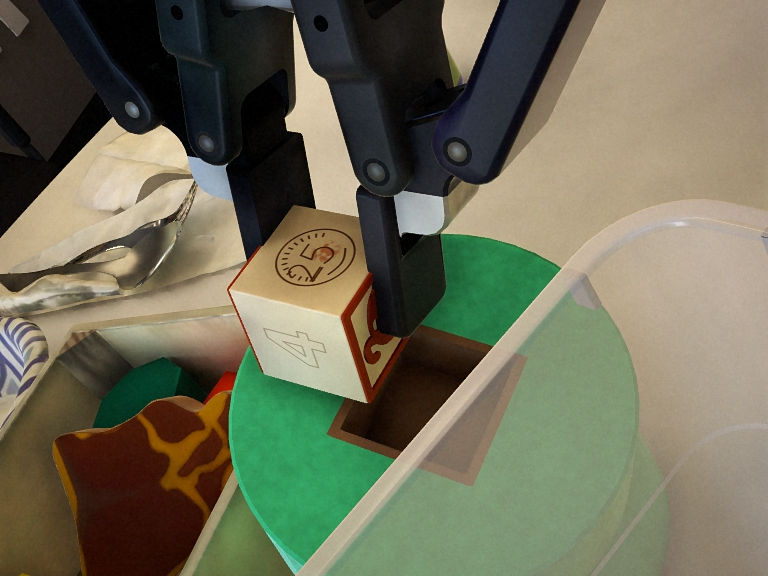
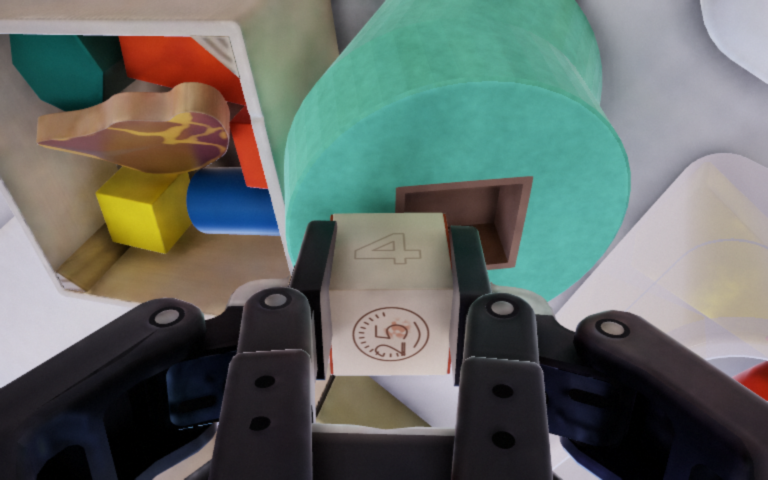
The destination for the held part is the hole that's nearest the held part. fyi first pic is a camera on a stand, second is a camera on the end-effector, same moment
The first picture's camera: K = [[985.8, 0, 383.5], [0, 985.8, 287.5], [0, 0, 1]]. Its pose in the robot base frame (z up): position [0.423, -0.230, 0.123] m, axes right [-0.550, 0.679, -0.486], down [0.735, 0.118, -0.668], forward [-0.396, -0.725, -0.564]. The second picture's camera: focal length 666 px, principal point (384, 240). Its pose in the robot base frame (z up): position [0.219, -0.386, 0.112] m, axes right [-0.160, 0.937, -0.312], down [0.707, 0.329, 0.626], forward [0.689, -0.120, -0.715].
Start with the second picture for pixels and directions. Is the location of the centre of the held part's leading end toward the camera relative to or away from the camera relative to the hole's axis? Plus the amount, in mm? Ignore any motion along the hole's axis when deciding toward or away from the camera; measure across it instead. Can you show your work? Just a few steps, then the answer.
The second picture: leading end at (387, 255), hole at (459, 230)
The first picture: leading end at (343, 344), hole at (428, 395)
Let g be the gap along the axis, d the offset away from the second picture's camera, and s the offset to the right in the second picture
s ≈ -20.9 mm
In the second picture it looks 1.3 mm out along the axis: 0.71 g + 0.7 d + 0.05 s = 1.3
In the first picture it looks 16.2 mm out along the axis: 0.48 g - 0.81 d - 0.34 s = 16.2
Solving: g = 9.1 mm, d = -5.9 mm
=> Toward, 5.9 mm

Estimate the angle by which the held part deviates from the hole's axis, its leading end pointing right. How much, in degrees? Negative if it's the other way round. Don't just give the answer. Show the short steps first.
Leading end at (387, 255)
20 mm back along its center line: (388, 306)
If it were straight, that would be at (397, 313)
The difference has a component of 7.0 px left
At about 4.06 px/mm, that's 7.0 / 4.06 = 1.7 mm
Its tail end leans asin(1.7 / 20) = 5° that way, so its leading end points right
=> +5

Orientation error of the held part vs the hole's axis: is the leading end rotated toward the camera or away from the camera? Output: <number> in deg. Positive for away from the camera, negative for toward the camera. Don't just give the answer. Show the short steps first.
Leading end at (387, 255)
20 mm back along its center line: (388, 306)
If it were straight, that would be at (397, 313)
The difference has a component of 7.7 px toward the camera
At about 2.59 px/mm, that's 7.7 / 2.59 = 3.0 mm
Its tail end leans asin(3.0 / 20) = 9° that way, so its leading end points away from the camera
=> +9

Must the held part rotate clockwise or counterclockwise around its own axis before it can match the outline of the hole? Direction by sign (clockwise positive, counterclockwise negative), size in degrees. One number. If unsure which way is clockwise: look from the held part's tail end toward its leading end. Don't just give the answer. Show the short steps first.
Across its leading end, its midline runs from (332, 256) to (442, 255)
Matched to the hole, that would run from (332, 256) to (442, 255)
So it's rolled about 0°
=> 0

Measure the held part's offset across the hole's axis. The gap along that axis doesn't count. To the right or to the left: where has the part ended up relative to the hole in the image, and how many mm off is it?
To the left, 20.9 mm

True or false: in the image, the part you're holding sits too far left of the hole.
True
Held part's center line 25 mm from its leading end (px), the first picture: (318, 270)
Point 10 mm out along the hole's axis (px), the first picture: (423, 374)
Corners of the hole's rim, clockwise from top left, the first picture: (393, 324), (515, 361), (467, 474), (339, 429)
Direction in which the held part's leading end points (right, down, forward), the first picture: [0.19, 0.69, 0.70]
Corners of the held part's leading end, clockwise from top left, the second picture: (329, 212), (445, 211), (440, 295), (335, 295)
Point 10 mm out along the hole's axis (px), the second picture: (467, 255)
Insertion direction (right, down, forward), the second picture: [-0.12, -0.70, 0.71]
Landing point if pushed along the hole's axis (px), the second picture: (383, 232)
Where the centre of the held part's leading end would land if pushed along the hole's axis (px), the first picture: (350, 363)

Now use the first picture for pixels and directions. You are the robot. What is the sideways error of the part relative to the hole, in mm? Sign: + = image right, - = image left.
-15.9 mm

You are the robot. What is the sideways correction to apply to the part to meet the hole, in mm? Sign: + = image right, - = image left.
+15.9 mm
